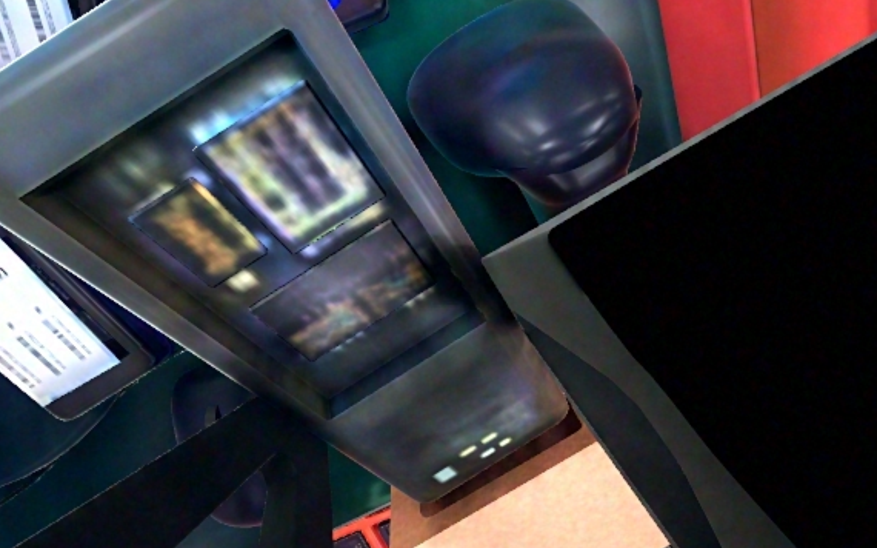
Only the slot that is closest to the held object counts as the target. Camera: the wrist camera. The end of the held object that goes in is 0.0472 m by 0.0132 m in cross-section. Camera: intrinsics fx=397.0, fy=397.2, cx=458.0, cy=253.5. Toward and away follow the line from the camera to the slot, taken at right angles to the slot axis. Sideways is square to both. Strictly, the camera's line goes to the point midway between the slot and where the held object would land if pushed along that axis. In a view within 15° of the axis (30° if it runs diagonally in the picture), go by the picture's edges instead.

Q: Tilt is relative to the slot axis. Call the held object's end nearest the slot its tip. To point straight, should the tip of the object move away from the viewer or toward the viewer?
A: toward
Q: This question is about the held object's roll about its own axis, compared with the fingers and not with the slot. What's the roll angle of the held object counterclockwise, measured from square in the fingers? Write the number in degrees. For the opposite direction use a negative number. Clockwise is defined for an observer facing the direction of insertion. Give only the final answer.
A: 1
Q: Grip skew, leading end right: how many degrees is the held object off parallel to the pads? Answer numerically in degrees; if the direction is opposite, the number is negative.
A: 0
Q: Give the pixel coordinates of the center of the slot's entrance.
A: [497, 451]
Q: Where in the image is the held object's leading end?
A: [491, 443]
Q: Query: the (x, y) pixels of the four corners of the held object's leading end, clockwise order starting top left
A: [418, 465], [549, 383], [571, 418], [428, 508]
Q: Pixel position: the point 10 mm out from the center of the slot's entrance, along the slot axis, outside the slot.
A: [480, 426]
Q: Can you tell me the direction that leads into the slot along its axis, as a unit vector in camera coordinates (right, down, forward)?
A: [0.48, 0.82, 0.30]
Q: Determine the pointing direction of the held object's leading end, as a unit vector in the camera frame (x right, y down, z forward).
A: [0.45, 0.69, 0.57]
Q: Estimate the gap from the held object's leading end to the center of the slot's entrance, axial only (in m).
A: 0.0034
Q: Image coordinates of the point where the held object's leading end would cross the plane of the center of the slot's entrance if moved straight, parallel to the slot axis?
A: [497, 451]
